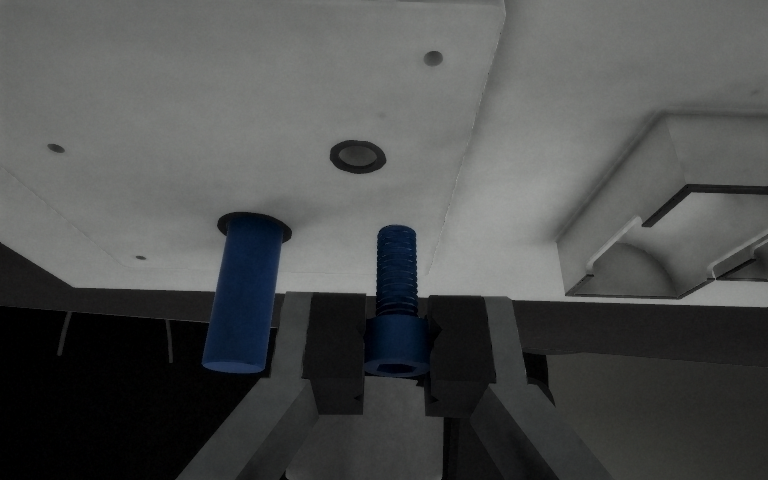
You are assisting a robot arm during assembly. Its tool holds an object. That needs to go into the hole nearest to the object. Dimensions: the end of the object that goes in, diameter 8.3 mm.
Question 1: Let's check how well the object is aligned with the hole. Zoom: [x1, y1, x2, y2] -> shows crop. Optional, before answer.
[230, 60, 570, 400]
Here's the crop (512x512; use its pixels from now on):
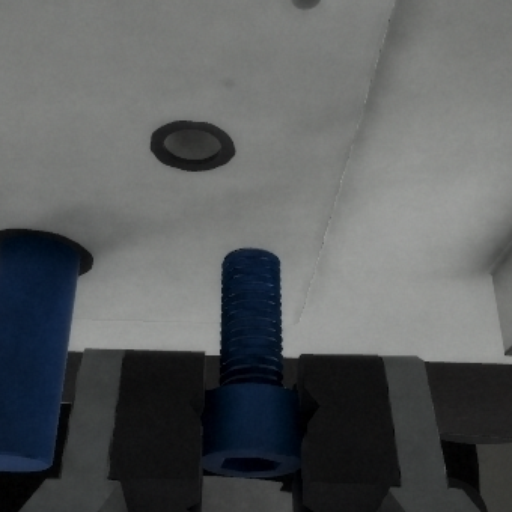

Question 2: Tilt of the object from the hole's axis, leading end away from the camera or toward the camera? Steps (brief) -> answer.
If it were straight, the object would be seen about 63° from end-on
It's seen about 59° from end-on
Its rear end leans 63 - 59 = 4° toward the camera, so its leading end points away from the camera
=> away
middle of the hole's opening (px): (192, 147)
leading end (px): (251, 261)
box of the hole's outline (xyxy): [163, 129, 221, 164]
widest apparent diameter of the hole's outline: 58 px
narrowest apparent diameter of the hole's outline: 35 px
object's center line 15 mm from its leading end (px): (250, 360)
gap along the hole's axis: 19.2 mm
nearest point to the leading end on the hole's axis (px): (186, 259)
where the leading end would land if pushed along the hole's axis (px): (252, 149)
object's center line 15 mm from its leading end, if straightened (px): (250, 363)
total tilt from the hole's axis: 4°
